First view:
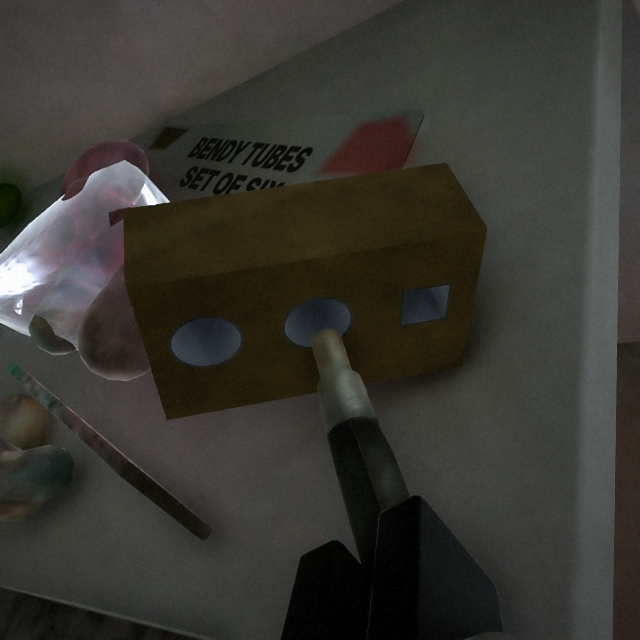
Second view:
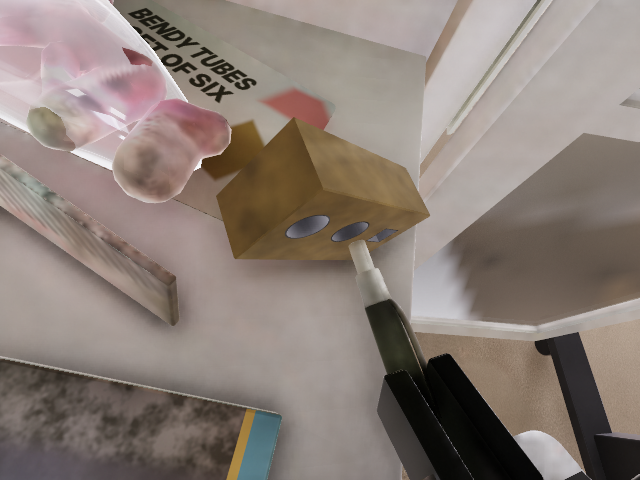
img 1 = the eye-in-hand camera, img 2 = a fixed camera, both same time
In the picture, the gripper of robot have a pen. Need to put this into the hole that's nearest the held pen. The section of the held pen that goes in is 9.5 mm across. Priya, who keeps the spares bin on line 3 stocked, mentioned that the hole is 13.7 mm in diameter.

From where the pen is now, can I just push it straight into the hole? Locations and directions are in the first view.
No. Swing the pen's rear end 4.0° closer to the camera, pivoting on its leading end. Then slide it straight in.
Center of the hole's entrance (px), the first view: [318, 323]
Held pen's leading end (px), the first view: [325, 337]
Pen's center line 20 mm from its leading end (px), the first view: [351, 420]
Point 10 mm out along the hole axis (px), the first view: [328, 359]
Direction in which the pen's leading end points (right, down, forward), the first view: [-0.23, -0.73, 0.64]
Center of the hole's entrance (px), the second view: [350, 232]
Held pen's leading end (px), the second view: [356, 242]
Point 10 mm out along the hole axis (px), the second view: [360, 257]
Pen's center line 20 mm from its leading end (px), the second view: [376, 296]
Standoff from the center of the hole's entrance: 4.4 mm
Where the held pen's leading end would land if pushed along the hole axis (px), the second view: [351, 231]
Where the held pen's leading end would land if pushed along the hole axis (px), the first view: [320, 322]
